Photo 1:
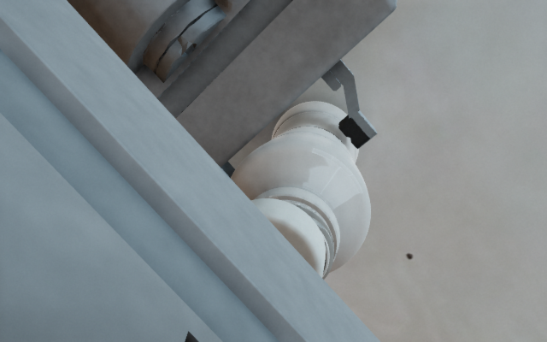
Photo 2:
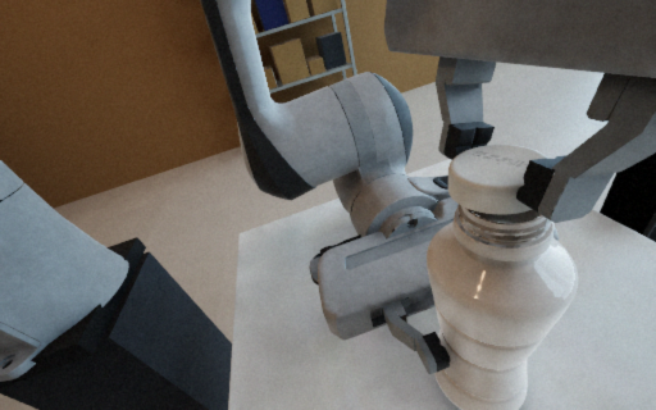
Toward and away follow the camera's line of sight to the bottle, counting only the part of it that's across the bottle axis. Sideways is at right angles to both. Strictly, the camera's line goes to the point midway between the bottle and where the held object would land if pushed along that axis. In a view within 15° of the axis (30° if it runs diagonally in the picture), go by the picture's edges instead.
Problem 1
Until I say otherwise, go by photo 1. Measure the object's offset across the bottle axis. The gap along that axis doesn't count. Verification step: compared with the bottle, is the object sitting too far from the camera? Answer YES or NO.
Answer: NO
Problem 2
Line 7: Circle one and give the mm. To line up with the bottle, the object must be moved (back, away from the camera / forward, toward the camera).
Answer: Back, away from the camera, 3 mm
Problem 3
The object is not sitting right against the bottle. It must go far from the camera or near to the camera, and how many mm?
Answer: Far from the camera, by 3 mm.
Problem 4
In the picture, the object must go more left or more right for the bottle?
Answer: More right
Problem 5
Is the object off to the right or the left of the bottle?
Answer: It's off to the left.
